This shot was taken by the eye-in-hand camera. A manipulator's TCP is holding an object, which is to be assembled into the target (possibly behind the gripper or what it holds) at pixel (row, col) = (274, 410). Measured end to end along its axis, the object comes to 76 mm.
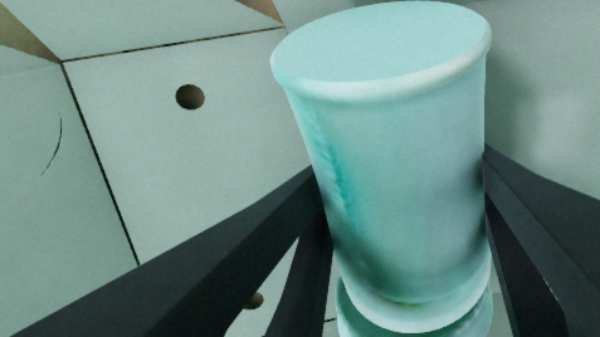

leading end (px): (416, 254)
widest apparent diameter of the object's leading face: 150 px
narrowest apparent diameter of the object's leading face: 132 px
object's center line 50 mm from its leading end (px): (395, 125)
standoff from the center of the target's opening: 10.3 mm
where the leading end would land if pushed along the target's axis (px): (420, 280)
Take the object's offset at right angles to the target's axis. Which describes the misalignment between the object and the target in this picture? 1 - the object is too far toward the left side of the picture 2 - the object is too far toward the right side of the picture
2
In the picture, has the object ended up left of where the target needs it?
No
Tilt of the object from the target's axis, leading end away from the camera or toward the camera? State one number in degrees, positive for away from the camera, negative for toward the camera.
11
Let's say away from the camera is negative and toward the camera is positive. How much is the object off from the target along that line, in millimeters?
+3.1 mm
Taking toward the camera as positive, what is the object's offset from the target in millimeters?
3.1 mm
